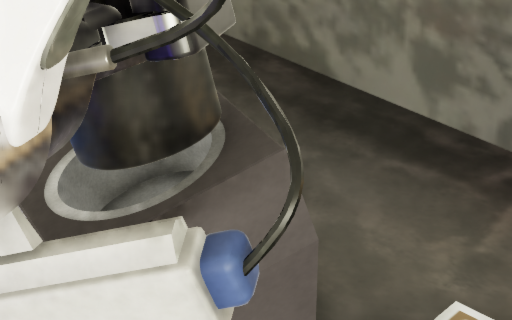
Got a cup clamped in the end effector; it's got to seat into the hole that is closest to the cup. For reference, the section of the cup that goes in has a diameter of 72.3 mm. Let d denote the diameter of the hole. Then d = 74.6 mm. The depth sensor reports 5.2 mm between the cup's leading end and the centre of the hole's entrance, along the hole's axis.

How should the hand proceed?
Swing the cup's tail end 3.6° to the left and 7.8° nearer to the camera, pivoting on its leading end. Shift the cup 11.3 mm to the left and 5.1 mm nearer to the camera. Then guide it straight in.
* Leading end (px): (151, 137)
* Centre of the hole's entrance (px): (134, 161)
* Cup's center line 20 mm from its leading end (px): (137, 98)
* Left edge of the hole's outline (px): (58, 193)
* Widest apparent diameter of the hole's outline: 164 px
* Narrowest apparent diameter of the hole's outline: 77 px
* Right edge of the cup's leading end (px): (220, 113)
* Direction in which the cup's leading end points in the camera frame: [0.28, 0.88, 0.37]
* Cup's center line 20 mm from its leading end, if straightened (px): (135, 101)
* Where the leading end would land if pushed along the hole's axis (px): (154, 147)
